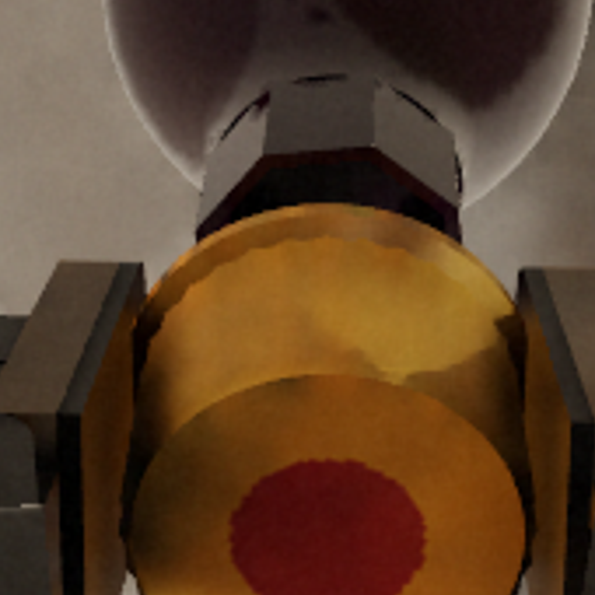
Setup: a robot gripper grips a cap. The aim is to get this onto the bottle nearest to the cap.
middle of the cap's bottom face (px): [328, 385]
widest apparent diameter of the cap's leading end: 411 px
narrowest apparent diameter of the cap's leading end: 345 px
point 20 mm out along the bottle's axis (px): [325, 384]
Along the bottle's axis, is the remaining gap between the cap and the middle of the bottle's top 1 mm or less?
no
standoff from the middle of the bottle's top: 25.9 mm
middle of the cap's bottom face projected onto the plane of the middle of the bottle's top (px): [336, 232]
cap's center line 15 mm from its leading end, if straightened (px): [322, 496]
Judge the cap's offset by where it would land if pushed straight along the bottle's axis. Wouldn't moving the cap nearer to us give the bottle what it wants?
No
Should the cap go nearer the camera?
No
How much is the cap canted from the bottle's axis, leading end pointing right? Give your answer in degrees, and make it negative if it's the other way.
-1
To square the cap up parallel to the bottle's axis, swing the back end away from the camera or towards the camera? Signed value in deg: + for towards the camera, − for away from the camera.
+1
